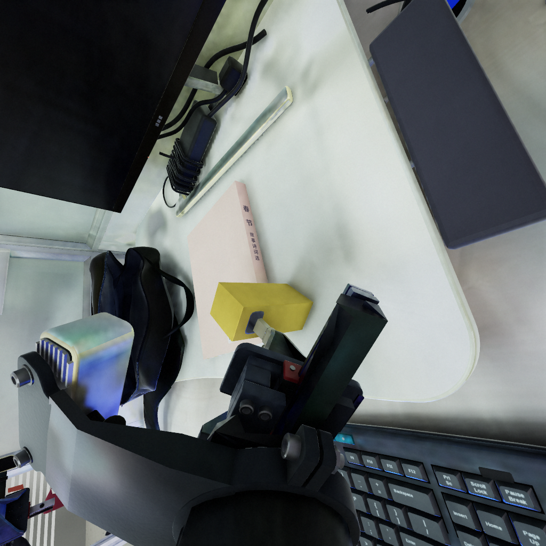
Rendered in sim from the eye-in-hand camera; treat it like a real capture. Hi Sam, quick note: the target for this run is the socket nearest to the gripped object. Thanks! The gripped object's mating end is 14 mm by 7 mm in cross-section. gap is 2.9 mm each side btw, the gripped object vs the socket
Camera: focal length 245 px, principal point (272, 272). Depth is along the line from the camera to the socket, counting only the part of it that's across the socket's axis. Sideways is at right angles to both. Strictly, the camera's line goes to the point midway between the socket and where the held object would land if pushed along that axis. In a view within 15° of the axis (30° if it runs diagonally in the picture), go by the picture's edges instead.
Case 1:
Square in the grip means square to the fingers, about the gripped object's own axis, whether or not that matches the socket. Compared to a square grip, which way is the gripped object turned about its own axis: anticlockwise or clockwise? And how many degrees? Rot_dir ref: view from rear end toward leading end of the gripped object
1° anticlockwise
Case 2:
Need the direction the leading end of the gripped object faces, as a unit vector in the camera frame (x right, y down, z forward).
[-0.65, -0.50, 0.57]
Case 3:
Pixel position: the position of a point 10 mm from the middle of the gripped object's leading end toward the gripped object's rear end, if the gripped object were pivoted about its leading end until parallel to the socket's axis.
(264, 331)
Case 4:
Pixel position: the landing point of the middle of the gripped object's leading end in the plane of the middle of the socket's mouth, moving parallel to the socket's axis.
(255, 322)
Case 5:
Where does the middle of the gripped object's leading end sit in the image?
(257, 324)
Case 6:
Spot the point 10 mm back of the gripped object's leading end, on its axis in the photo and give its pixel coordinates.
(264, 332)
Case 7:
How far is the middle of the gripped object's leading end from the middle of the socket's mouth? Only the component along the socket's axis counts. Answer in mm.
2.9 mm
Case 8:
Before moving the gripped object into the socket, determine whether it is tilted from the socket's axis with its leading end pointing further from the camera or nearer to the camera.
Nearer
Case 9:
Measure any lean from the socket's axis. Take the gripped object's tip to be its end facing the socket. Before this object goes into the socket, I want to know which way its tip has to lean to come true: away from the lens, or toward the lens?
Away from the lens
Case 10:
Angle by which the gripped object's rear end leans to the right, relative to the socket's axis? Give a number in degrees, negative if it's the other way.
0
